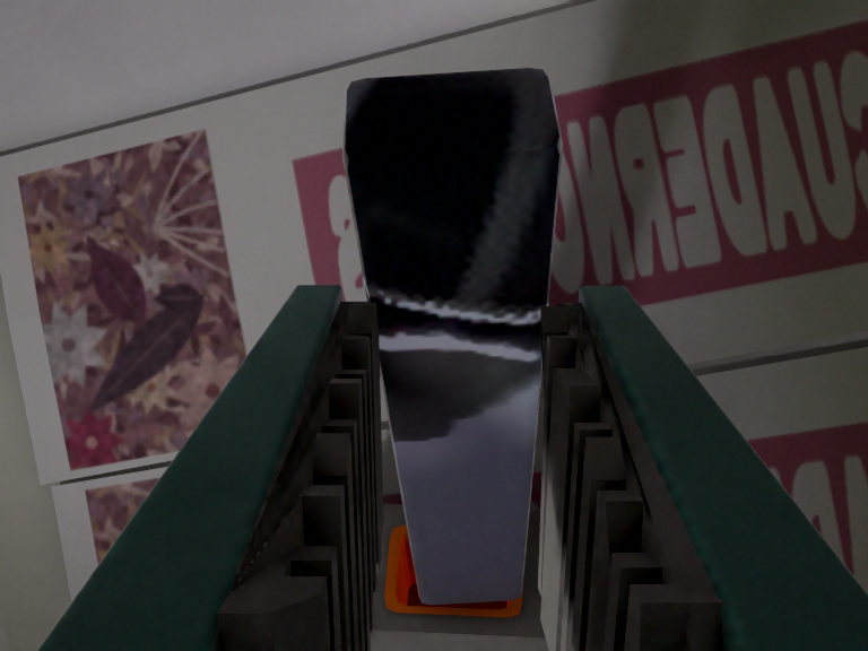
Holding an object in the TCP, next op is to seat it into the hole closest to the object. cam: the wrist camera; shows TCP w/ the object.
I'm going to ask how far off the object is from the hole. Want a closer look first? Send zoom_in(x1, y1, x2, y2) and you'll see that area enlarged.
zoom_in(340, 331, 660, 651)
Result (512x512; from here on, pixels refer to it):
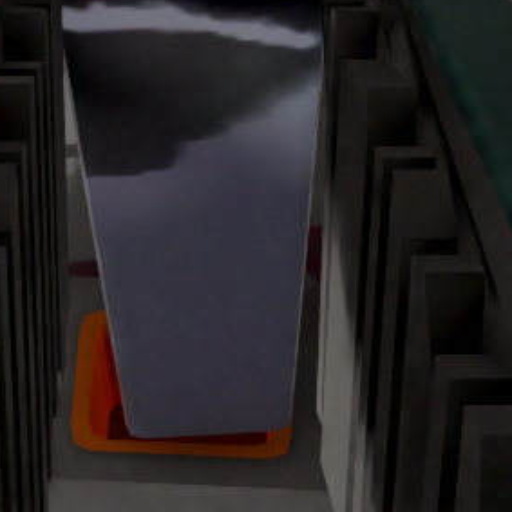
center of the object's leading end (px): (206, 388)
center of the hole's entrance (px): (182, 381)
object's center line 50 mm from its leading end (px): (195, 117)
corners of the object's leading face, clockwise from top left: (123, 344), (283, 335), (293, 433), (126, 443)
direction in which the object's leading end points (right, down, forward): [0.05, 0.60, 0.80]
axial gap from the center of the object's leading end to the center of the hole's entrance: 3.1 mm
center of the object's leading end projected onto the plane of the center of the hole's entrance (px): (206, 399)
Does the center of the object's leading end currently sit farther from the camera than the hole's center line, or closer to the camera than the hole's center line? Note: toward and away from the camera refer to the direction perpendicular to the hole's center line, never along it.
closer
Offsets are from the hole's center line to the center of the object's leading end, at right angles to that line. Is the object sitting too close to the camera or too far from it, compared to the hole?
Too close
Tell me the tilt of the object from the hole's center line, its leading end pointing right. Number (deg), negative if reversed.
1
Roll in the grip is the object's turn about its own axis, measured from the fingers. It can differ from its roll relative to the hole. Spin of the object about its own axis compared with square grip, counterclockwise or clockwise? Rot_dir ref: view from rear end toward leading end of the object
counterclockwise
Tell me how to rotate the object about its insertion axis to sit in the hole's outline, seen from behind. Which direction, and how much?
Clockwise, 5 degrees
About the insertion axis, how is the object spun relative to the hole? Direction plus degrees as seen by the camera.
CCW 5°
